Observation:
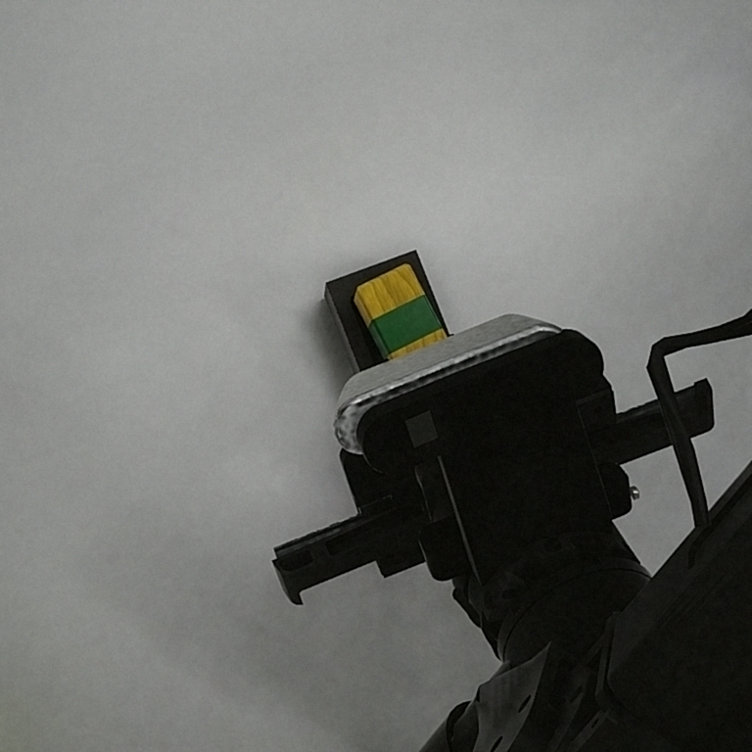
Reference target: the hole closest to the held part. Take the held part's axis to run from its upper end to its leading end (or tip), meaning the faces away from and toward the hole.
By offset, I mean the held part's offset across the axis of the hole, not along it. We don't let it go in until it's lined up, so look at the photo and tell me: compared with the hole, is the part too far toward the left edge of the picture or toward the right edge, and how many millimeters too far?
Toward the right edge, 3 mm
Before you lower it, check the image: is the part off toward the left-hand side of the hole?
No
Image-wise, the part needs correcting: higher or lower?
Lower
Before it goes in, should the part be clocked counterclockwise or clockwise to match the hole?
clockwise
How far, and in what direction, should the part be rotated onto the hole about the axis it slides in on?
6 degrees clockwise
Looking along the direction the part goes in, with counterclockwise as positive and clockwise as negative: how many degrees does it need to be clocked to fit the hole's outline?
-6°
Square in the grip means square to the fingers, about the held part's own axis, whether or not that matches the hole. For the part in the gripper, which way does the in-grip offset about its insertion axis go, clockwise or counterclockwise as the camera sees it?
counterclockwise
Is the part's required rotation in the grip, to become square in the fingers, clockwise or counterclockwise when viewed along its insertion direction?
Clockwise
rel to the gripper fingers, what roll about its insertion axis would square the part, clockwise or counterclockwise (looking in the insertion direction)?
clockwise
